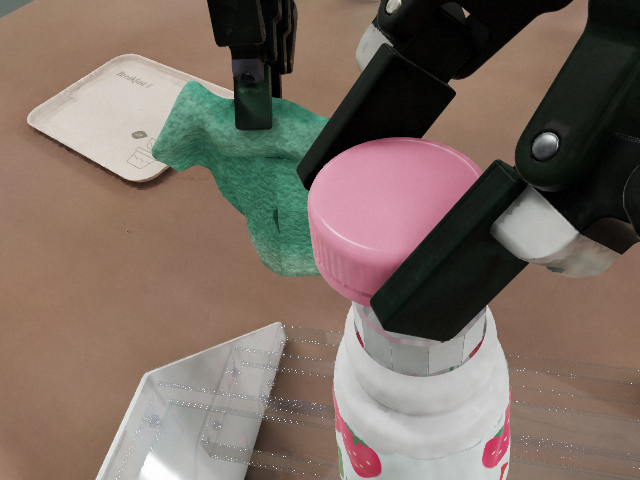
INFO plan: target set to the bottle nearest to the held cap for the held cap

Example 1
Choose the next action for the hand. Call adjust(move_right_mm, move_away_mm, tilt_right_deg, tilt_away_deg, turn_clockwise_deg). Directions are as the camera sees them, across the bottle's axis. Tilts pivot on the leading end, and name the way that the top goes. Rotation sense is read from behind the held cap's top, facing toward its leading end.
adjust(4.6, -1.0, -2, -1, 0)
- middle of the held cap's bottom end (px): (398, 241)
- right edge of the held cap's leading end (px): (486, 241)
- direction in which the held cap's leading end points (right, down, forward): [0.09, 0.68, 0.73]
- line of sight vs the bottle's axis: 36°
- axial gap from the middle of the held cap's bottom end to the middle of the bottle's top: 16.9 mm
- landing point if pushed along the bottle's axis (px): (400, 284)
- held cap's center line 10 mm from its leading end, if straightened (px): (397, 211)
